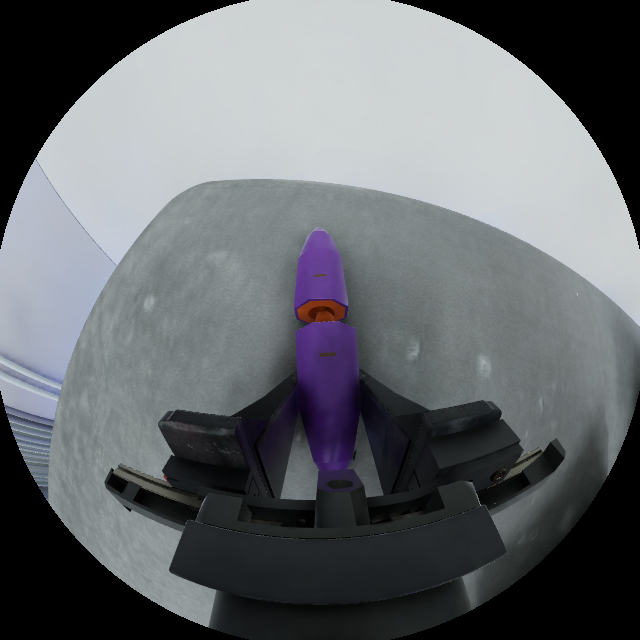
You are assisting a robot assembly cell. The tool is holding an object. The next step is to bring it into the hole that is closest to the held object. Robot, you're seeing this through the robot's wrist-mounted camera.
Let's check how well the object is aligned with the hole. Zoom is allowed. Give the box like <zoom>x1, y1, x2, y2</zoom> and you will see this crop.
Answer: <zoom>270, 280, 370, 380</zoom>
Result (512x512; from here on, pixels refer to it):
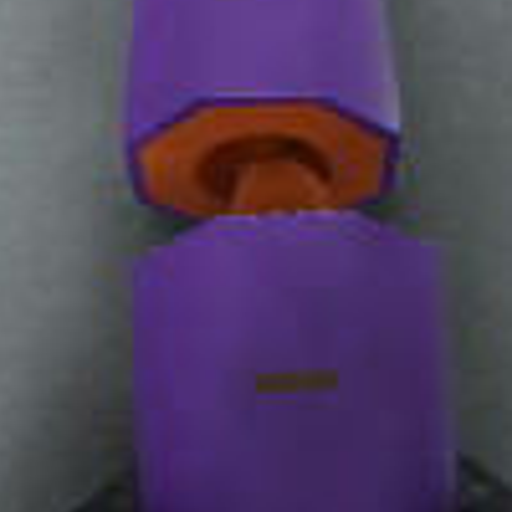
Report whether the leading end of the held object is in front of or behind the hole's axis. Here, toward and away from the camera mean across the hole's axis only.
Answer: in front
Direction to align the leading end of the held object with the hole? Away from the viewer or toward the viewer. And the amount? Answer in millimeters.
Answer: away, 4.5 mm
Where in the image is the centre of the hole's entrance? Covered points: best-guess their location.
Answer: [263, 170]
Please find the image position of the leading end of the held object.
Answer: [278, 167]
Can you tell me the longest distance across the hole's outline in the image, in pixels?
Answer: 132 px
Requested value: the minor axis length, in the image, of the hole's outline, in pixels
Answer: 65 px
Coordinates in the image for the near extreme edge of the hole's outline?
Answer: [261, 135]
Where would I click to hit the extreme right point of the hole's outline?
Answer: [330, 168]
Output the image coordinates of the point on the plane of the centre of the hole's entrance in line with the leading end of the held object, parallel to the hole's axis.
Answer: [277, 151]
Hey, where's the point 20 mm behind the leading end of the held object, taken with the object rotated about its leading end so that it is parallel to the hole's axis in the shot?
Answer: [283, 321]
